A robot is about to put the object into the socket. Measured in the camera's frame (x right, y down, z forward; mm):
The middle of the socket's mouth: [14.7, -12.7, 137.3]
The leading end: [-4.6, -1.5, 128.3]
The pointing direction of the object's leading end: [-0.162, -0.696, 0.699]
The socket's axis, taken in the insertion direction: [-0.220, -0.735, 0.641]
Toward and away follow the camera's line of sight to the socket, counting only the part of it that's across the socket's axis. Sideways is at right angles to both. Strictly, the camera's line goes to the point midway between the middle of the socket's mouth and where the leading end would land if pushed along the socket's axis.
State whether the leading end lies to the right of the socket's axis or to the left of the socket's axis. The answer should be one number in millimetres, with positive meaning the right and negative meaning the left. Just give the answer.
-21.4
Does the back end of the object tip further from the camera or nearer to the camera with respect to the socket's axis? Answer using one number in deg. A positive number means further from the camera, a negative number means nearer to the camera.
-4.7
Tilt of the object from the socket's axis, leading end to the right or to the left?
Right
